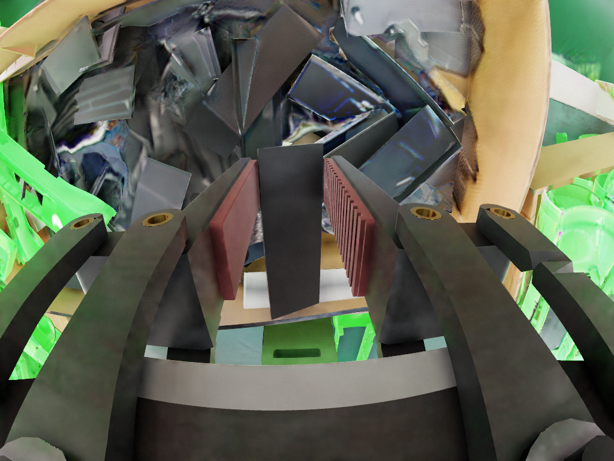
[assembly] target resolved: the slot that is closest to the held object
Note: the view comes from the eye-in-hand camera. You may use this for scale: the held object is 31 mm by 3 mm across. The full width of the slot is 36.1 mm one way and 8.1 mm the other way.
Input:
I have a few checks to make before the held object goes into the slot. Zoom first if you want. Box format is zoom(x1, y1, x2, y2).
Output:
zoom(180, 120, 480, 420)
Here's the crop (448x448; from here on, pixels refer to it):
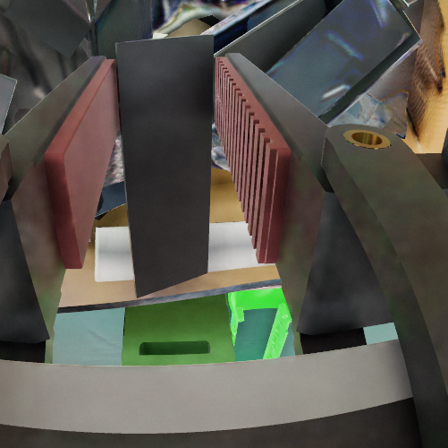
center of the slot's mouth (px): [174, 348]
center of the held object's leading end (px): [171, 283]
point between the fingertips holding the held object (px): [166, 92]
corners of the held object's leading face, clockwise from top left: [133, 293], [204, 269], [207, 273], [136, 298]
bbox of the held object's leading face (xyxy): [133, 269, 207, 298]
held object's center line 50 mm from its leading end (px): [168, 169]
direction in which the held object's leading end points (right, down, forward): [0.00, 0.89, 0.45]
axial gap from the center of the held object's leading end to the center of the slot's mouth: 59.0 mm
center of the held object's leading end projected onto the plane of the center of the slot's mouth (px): [174, 361]
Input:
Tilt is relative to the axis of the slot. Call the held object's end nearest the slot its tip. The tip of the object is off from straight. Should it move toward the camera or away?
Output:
away
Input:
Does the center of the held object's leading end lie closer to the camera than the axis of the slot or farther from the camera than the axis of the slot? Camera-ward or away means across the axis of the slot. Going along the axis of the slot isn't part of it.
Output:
closer
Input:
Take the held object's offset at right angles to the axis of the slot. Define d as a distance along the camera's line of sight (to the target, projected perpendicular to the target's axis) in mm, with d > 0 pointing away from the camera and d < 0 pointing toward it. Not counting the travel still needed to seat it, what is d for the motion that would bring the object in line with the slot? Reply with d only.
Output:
8.0
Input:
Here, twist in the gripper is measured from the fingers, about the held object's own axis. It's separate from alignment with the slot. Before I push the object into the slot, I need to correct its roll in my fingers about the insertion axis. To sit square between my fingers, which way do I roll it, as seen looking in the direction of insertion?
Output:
Clockwise
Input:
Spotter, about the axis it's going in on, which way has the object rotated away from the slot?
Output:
Counterclockwise
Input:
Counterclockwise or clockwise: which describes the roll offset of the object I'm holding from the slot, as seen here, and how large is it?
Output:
Counterclockwise, 26°.
